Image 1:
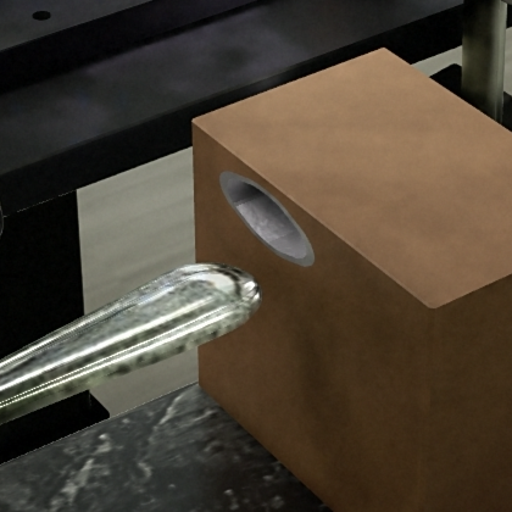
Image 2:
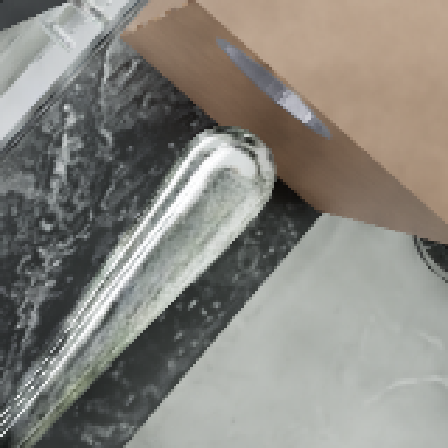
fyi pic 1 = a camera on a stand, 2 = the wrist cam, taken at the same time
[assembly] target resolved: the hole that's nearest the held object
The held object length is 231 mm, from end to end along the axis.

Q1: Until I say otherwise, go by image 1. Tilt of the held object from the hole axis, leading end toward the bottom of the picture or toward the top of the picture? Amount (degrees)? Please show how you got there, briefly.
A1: Leading end at [250, 278]
30 mm back along its center line: [124, 335]
If it were straight, that would be at [124, 332]
The difference has a component of 3.2 px toward the bottom of the picture
At about 5.17 px/mm, that's 3.2 / 5.17 = 0.6 mm
Its rear end leans asin(0.6 / 30) = 1° that way, so its leading end points toward the top of the picture
So: Up, 1°
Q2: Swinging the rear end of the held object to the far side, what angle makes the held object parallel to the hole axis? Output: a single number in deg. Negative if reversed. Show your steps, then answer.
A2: Leading end at [250, 278]
30 mm back along its center line: [124, 335]
If it were straight, that would be at [124, 332]
The difference has a component of 1.0 px to the far side
At about 2.06 px/mm, that's 1.0 / 2.06 = 0.5 mm
Its rear end leans asin(0.5 / 30) = 1° that way, so its leading end points to the near side
So: -1
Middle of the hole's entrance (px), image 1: [265, 218]
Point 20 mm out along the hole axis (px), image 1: [183, 251]
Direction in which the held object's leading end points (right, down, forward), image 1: [0.82, -0.34, 0.47]
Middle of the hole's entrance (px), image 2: [273, 88]
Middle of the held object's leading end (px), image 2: [258, 138]
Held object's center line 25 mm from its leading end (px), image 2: [187, 222]
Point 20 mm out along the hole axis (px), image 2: [214, 158]
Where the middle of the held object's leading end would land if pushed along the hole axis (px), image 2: [283, 110]
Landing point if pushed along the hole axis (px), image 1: [285, 263]
